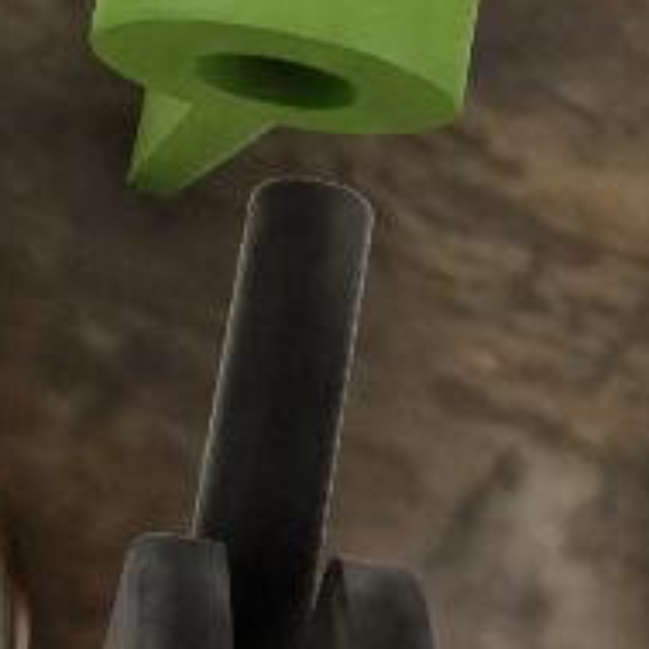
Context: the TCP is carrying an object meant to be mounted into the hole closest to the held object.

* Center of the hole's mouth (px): (275, 82)
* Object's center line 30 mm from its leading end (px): (251, 570)
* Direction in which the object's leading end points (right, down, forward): [0.15, -0.95, 0.26]
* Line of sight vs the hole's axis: 76°
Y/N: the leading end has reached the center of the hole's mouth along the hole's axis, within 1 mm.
No
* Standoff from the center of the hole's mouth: 8.8 mm
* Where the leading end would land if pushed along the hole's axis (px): (333, 85)
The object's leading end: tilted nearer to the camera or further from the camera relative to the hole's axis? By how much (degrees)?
Further, 2°
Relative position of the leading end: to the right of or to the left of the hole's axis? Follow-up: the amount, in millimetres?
Right, 4.8 mm
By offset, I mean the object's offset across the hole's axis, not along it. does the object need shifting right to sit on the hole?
no
